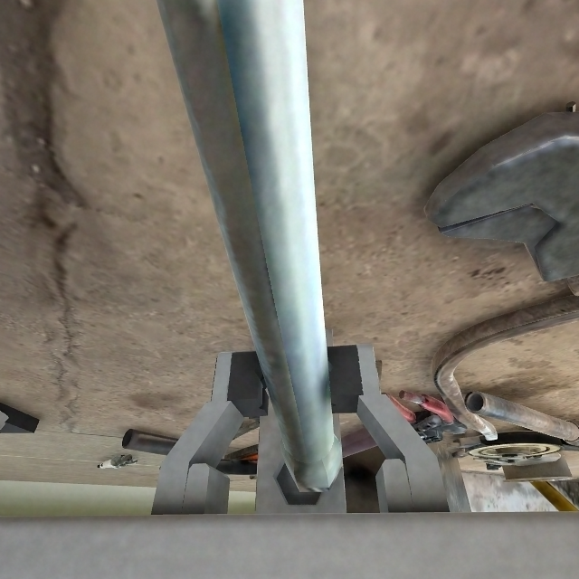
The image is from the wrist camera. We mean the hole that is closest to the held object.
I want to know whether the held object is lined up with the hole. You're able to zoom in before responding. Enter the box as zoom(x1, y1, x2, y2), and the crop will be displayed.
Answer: zoom(210, 320, 430, 540)
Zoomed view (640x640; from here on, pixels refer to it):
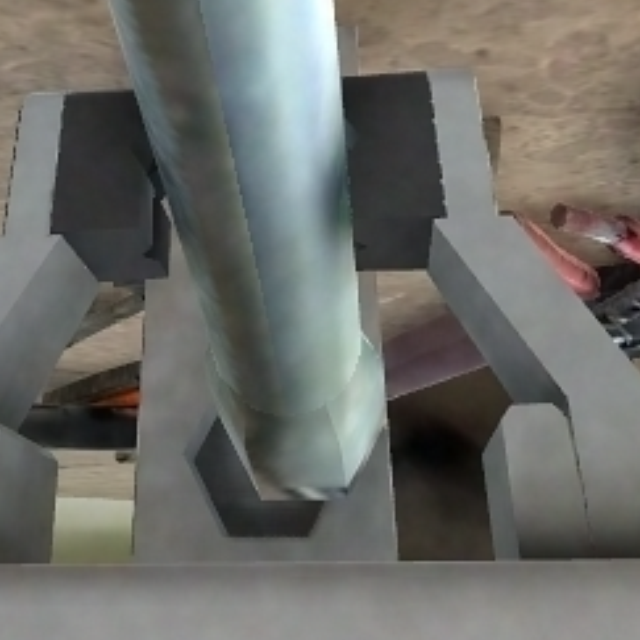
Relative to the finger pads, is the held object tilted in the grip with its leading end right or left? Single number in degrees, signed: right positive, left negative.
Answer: 0
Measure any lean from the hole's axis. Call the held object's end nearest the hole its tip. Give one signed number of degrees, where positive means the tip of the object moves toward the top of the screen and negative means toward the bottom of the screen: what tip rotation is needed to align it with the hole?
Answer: 13
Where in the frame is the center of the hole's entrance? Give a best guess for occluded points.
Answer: (264, 452)
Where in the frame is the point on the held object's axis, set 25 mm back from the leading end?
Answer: (292, 355)
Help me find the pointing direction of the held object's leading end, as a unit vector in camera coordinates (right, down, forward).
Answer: [0.12, 0.75, 0.65]
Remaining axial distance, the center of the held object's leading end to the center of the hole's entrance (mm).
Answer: Unclear when looking along the axis: probably 24 to 46 mm. A side view would settle it.
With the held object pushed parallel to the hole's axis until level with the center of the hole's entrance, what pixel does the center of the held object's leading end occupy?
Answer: (313, 445)
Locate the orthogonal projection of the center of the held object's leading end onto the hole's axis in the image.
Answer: (248, 430)
